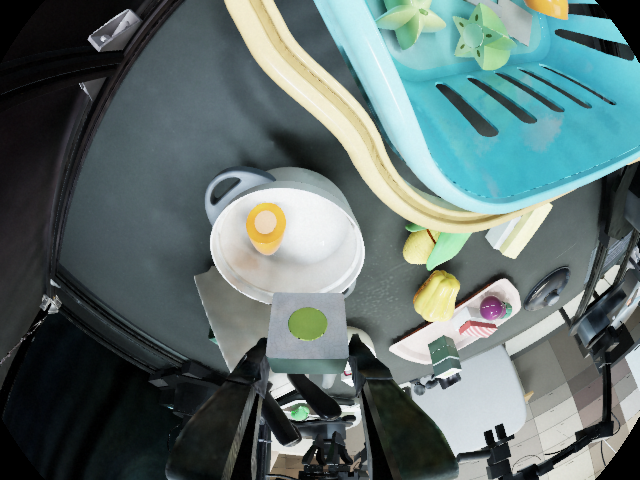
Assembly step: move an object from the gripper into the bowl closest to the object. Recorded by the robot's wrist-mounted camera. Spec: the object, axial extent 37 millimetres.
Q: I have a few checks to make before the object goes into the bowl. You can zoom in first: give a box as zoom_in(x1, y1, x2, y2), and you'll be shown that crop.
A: zoom_in(130, 70, 480, 420)
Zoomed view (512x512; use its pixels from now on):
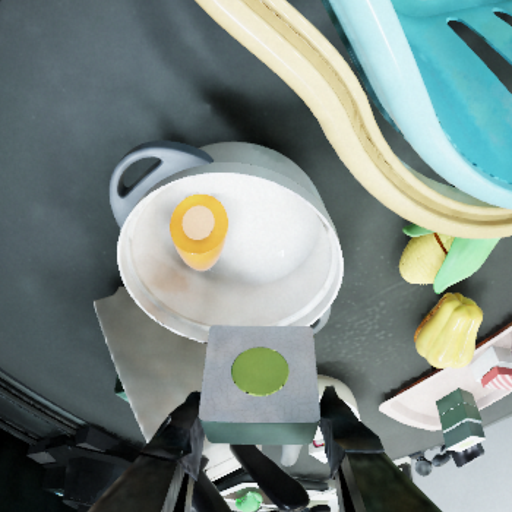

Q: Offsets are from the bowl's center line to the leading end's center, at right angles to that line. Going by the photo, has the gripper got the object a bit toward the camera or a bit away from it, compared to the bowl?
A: A bit toward the camera, 16 mm.

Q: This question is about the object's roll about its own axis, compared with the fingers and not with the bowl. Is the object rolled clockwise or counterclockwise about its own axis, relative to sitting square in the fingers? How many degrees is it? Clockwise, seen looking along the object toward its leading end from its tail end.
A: 0 degrees

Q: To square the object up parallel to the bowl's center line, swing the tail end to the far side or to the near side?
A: near side

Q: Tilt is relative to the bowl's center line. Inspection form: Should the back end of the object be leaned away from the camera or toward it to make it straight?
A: The back end should be leaned 2° toward the camera.

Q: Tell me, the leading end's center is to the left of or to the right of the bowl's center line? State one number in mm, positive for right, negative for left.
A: 17

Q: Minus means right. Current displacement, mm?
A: -17 mm

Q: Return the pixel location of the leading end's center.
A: (261, 342)

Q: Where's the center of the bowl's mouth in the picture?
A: (228, 276)

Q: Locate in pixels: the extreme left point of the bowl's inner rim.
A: (121, 266)

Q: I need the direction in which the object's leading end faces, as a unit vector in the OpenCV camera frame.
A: [-0.01, -0.65, 0.76]

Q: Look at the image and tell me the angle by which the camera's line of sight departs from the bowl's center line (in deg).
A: 43 degrees

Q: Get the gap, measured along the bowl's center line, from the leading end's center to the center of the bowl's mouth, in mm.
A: 52 mm

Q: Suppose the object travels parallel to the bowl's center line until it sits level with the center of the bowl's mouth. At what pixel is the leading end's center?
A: (263, 255)
